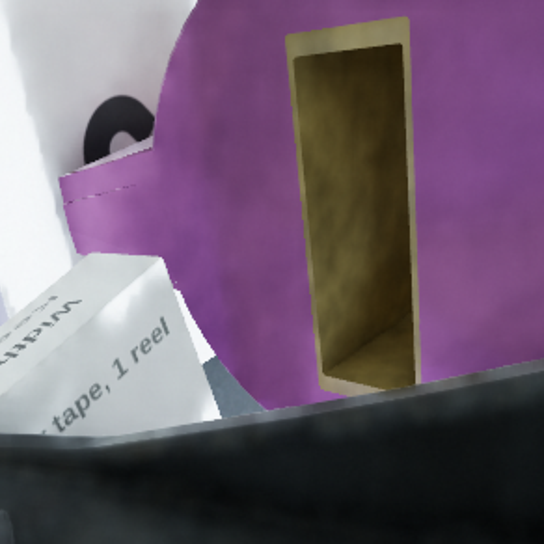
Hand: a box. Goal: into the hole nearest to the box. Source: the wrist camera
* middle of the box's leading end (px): [177, 380]
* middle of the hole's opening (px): [357, 235]
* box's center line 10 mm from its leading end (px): [138, 418]
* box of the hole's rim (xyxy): [292, 41, 415, 397]
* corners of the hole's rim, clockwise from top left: [292, 57], [404, 41], [415, 397], [323, 376]
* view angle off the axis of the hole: 39°
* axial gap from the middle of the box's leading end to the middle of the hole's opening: 20.2 mm
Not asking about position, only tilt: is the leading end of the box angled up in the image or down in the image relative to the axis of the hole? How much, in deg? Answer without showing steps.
up, 10°
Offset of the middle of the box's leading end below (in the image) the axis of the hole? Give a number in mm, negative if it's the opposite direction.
4.1
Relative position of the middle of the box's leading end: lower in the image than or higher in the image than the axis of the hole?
lower
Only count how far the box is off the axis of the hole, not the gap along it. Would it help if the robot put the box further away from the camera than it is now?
No
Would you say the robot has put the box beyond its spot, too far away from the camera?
Yes
